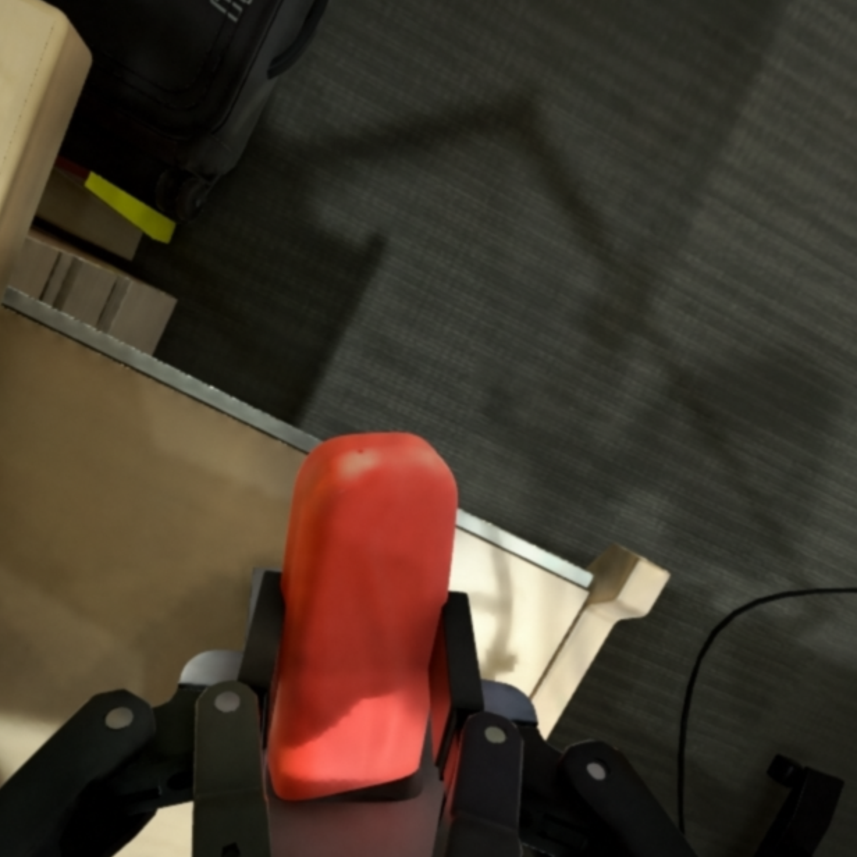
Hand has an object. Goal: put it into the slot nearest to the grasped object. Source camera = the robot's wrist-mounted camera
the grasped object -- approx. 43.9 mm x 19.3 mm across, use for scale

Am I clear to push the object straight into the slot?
No. Turn the object 13° clockwise, as seen from its tail end. Then slide it straight in.
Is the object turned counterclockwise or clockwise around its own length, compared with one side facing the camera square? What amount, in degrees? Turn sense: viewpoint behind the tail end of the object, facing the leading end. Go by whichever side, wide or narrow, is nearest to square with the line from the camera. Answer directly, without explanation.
counterclockwise, 22°
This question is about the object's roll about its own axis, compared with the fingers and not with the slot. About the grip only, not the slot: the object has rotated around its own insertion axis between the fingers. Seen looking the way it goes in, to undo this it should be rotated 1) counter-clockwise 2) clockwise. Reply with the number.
2
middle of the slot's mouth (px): [343, 767]
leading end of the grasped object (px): [344, 761]
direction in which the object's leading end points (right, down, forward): [-0.09, 0.87, 0.48]
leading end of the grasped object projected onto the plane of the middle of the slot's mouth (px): [343, 767]
